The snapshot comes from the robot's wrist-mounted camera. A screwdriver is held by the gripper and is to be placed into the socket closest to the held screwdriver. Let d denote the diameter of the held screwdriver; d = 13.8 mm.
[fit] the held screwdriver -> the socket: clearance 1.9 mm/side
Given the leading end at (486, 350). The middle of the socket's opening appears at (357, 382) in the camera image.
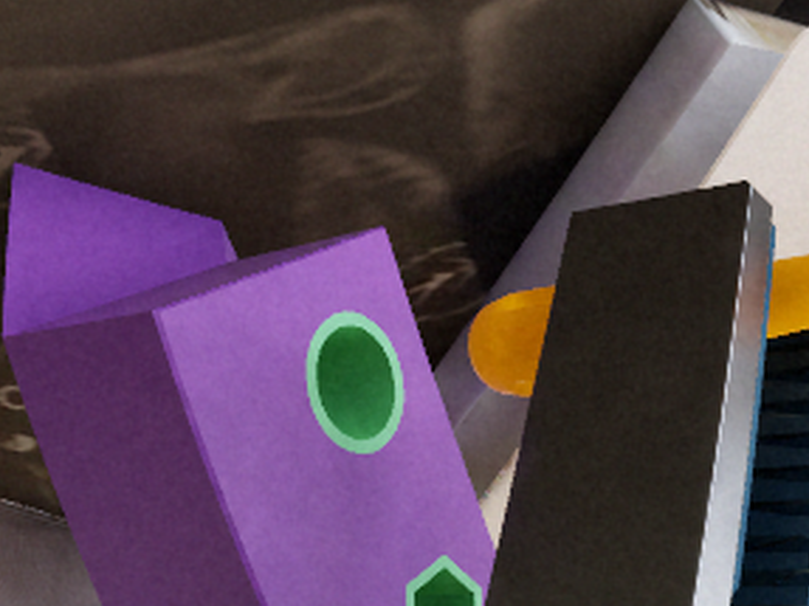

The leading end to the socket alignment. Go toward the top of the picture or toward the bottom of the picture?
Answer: Down

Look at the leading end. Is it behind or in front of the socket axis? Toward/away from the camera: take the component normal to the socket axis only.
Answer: In front

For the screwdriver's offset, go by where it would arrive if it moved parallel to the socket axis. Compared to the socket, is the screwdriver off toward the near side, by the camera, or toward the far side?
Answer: Toward the near side, 4.1 mm.

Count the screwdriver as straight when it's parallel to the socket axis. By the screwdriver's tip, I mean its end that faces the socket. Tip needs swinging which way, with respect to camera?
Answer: Toward the camera.

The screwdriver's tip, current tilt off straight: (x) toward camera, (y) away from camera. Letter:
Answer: y

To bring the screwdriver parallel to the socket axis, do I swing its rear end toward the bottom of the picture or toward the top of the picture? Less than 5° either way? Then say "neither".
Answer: neither
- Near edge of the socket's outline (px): (317, 388)
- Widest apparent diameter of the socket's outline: 116 px
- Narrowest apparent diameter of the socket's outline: 77 px
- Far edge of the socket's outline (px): (394, 376)
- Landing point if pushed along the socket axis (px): (337, 373)
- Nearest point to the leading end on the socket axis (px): (505, 360)
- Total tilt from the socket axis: 4°
